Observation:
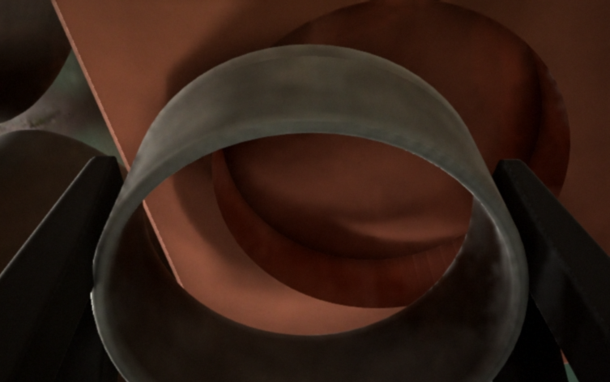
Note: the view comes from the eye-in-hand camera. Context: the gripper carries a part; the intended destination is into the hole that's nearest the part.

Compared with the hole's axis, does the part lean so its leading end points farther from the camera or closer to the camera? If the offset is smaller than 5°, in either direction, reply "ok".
ok

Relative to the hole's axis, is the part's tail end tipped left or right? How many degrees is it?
Left, 0.1°

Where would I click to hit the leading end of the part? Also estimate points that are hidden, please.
(307, 211)

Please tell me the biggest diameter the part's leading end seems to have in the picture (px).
352 px

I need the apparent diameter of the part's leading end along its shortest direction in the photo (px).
296 px

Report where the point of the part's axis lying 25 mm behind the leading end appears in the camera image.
(309, 313)

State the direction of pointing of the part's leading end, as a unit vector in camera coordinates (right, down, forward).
[0.00, -0.52, 0.85]

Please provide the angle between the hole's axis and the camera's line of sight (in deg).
32.0°

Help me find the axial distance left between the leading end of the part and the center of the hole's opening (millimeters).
8.8 mm

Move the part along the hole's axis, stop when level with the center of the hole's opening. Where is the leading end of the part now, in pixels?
(306, 183)

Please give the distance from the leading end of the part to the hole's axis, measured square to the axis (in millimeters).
14.5 mm
